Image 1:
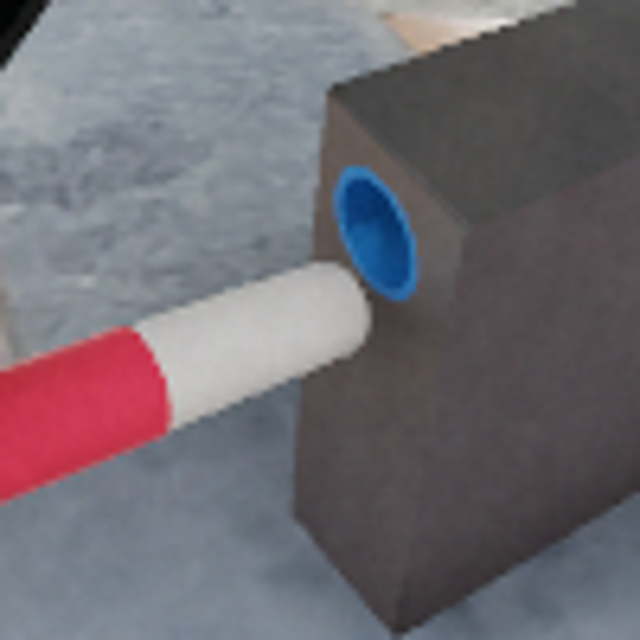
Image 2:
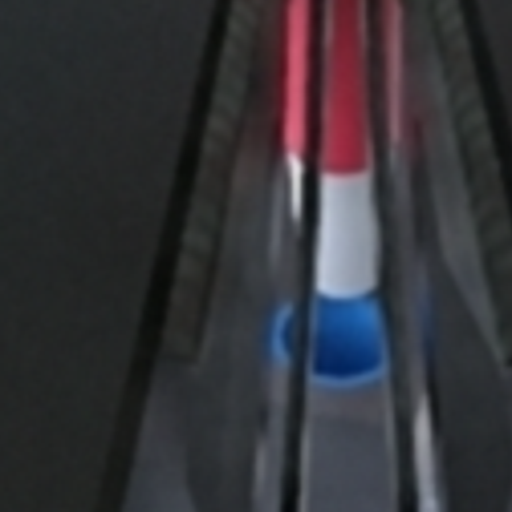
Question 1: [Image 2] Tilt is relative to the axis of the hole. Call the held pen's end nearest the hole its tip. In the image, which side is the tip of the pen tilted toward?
Right
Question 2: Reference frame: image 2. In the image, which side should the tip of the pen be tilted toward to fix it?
Left
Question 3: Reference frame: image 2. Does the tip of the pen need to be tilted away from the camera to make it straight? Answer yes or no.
no
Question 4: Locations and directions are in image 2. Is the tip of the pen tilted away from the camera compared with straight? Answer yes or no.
yes
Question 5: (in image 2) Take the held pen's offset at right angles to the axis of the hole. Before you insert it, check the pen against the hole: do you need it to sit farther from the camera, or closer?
Closer
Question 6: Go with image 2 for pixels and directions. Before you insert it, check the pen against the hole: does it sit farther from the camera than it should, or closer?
Farther
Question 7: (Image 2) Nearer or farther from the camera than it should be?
farther
